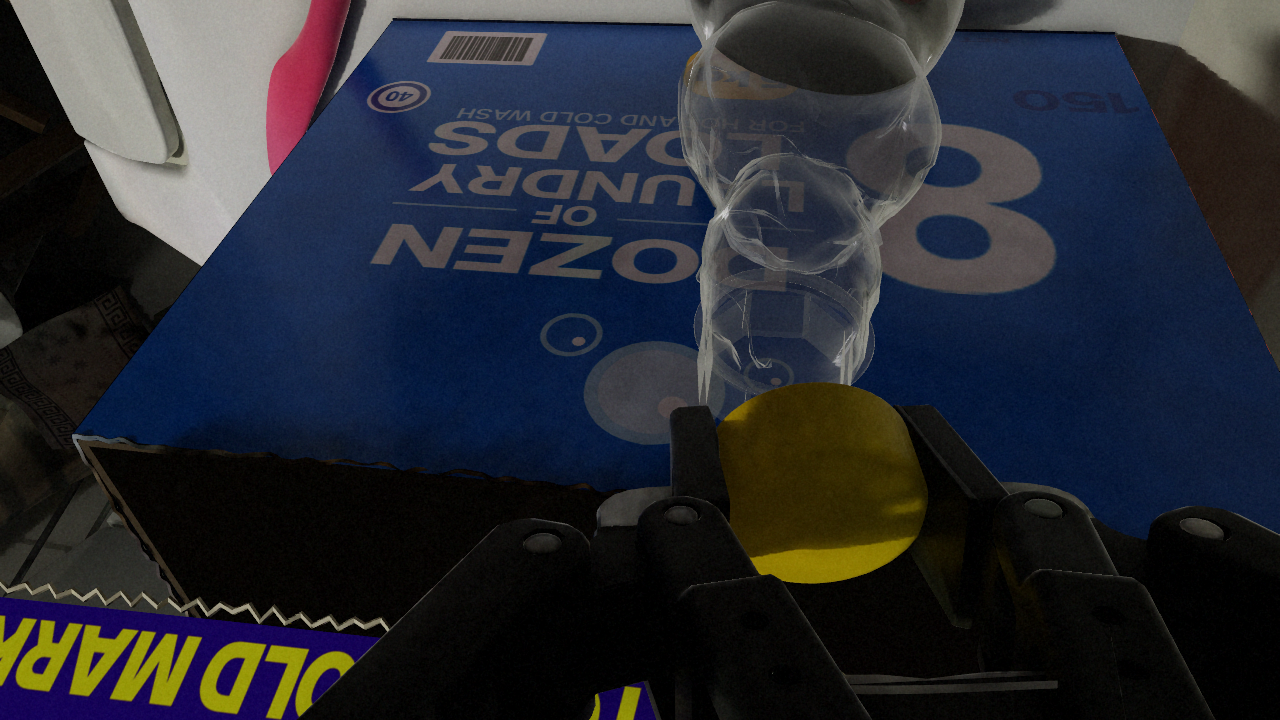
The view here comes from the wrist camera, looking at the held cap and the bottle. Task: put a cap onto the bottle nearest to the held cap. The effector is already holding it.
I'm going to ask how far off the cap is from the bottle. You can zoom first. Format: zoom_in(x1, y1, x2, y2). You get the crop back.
zoom_in(620, 220, 1000, 600)
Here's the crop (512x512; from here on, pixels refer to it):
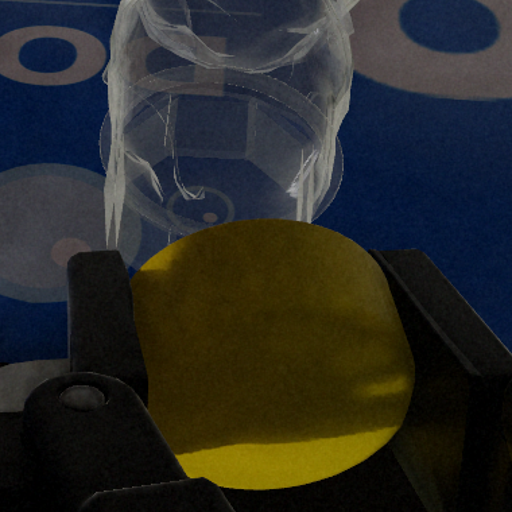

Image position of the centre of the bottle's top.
(206, 226)

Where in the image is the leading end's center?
(251, 316)

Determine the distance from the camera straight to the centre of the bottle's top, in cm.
18.0 cm

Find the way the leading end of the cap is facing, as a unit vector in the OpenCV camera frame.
[-0.03, -0.65, 0.76]

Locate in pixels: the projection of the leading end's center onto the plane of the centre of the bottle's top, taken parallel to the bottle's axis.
(256, 224)

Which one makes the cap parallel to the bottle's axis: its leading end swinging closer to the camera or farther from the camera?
Closer

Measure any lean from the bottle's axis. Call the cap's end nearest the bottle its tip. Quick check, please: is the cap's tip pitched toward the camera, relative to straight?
No

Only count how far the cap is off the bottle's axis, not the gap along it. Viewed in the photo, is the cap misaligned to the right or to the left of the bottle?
Right

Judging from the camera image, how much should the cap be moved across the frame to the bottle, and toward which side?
7 mm toward the left

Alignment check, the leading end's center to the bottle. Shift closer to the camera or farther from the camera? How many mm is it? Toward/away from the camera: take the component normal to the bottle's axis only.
Farther, 1 mm
